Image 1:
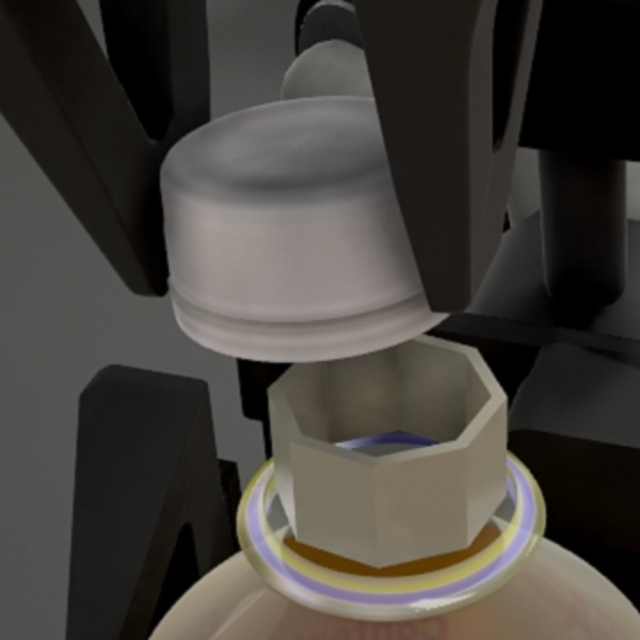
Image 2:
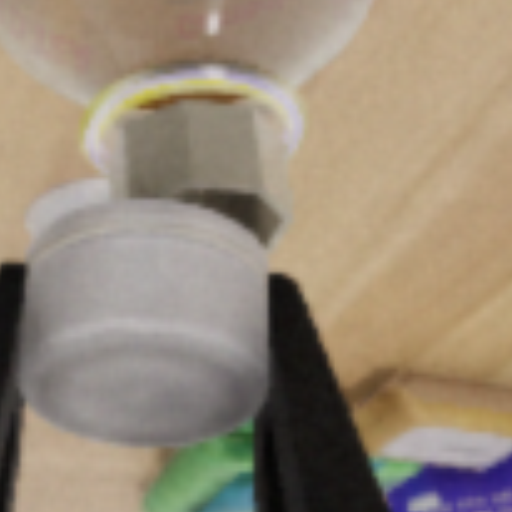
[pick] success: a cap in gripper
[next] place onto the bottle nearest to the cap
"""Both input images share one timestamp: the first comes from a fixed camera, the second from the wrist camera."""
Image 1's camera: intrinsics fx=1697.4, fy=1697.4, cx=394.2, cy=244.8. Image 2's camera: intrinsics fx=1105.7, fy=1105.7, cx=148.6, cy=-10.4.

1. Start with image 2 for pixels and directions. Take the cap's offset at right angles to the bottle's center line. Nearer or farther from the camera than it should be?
nearer
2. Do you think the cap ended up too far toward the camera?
Yes
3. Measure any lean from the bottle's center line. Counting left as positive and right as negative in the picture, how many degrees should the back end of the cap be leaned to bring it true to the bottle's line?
-4°
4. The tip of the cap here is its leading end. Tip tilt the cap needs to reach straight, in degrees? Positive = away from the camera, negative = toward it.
-5°
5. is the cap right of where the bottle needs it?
no
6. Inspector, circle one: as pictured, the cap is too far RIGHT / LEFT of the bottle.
Left
